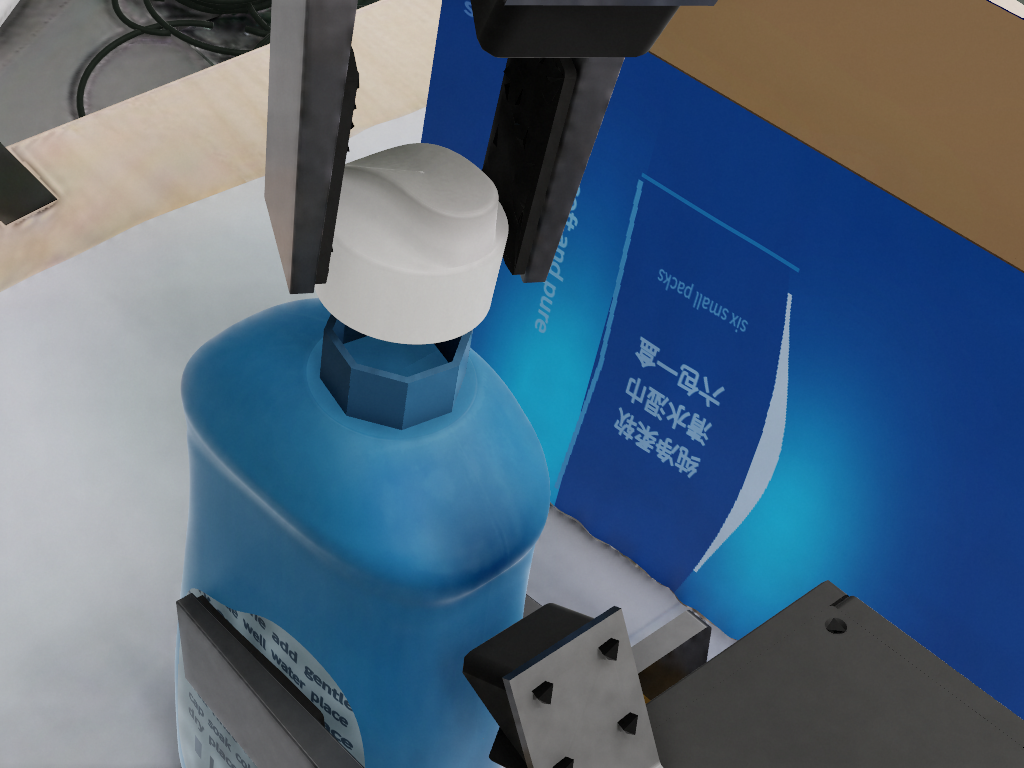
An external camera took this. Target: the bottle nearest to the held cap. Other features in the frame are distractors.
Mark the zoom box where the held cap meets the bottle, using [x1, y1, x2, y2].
[260, 110, 600, 450]
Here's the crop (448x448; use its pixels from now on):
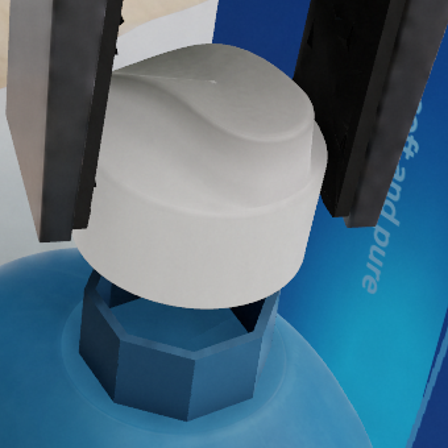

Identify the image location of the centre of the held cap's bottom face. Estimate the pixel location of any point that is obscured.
(188, 230)

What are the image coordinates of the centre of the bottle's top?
(183, 287)

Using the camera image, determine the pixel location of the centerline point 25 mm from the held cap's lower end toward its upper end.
(214, 77)

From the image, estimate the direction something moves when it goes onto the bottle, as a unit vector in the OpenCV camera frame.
[-0.14, 0.68, 0.72]

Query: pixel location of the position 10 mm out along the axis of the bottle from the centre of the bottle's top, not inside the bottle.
(190, 233)

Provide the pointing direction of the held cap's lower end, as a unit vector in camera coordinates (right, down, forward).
[-0.17, 0.74, 0.66]

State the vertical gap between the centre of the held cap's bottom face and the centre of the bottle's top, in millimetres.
7.8 mm

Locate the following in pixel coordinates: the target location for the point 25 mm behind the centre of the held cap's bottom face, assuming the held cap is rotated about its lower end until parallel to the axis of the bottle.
(206, 86)

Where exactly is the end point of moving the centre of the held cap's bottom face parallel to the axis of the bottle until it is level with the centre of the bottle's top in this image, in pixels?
(183, 272)

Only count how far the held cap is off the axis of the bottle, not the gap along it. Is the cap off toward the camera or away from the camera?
away from the camera

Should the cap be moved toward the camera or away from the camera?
toward the camera

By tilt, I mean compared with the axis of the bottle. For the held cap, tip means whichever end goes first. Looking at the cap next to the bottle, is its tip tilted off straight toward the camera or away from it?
Its tip is tilted off toward the camera.

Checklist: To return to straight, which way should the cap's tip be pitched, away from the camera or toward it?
The tip should be pitched 5° away from the camera.

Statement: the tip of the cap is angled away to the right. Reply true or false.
false
